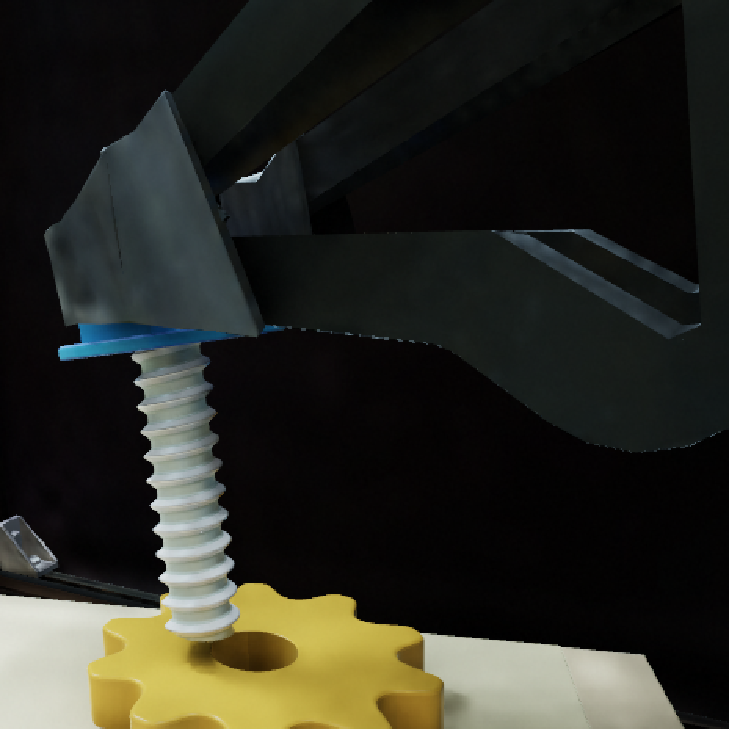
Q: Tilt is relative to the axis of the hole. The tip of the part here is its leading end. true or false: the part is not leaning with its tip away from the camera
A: true

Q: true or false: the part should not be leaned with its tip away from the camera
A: false

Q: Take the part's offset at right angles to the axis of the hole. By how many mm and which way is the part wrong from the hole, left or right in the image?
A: 8.3 mm left

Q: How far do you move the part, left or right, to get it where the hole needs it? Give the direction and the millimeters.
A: 8.3 mm right

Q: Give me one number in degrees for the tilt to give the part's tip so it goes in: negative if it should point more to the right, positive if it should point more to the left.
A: +4°
